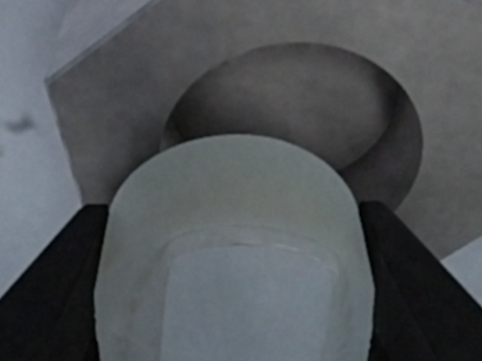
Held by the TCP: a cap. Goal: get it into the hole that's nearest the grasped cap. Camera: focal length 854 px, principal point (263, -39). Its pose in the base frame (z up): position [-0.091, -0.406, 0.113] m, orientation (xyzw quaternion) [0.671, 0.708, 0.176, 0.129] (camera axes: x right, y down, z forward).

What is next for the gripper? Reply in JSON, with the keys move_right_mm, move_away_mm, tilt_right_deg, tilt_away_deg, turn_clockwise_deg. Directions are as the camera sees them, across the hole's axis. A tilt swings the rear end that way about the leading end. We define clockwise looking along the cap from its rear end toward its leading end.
{"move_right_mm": 8.2, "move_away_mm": -7.4, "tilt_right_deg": 1, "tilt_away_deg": -2, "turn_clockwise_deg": 0}

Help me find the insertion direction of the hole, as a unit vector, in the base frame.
[0.00, 0.00, -1.00]

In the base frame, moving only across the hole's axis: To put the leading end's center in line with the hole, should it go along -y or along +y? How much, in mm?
7.1 mm +y

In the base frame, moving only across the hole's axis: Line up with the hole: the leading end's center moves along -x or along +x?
-x

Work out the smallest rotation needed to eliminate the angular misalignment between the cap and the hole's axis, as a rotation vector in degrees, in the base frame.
[-1, -2, 0]

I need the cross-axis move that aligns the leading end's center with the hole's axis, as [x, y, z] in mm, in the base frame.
[-8.4, 7.1, 0.0]
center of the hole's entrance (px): (292, 156)
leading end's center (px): (233, 235)
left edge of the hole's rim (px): (160, 167)
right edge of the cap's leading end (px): (360, 225)
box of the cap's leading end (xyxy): [106, 133, 359, 323]
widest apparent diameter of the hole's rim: 264 px
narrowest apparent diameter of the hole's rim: 213 px
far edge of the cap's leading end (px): (242, 323)
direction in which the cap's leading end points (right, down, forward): [-0.04, -0.45, 0.89]
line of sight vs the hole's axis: 38.2°
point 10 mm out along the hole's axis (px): (299, 210)

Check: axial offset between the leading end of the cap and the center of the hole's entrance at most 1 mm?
no
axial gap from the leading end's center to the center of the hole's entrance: 5.1 mm
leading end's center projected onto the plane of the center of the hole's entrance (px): (232, 207)
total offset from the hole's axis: 11.0 mm
